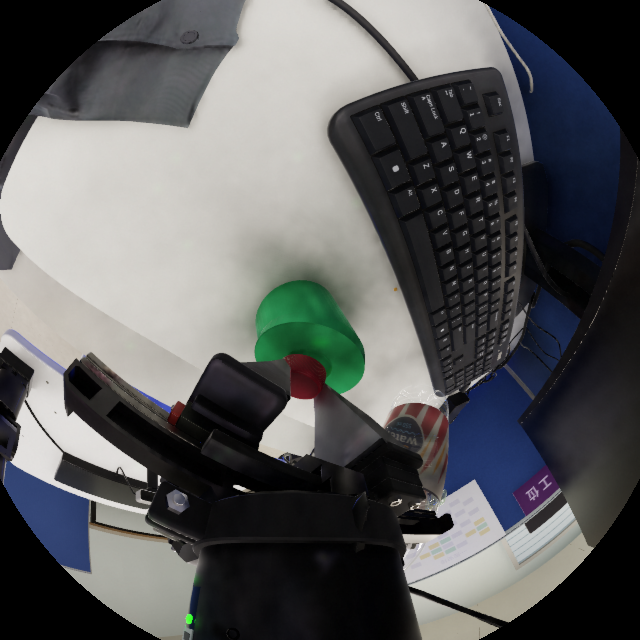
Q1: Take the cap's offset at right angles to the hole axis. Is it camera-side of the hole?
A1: Yes.
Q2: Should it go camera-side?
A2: No.
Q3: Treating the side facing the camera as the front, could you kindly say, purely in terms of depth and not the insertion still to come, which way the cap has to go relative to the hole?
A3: Toward the back
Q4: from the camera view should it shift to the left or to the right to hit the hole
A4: to the right
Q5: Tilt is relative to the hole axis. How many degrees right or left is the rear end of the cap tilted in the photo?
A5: 3° left.
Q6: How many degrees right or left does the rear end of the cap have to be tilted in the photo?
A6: 3° right.
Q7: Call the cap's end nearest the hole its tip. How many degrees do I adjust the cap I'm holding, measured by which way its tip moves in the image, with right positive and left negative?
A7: -3°
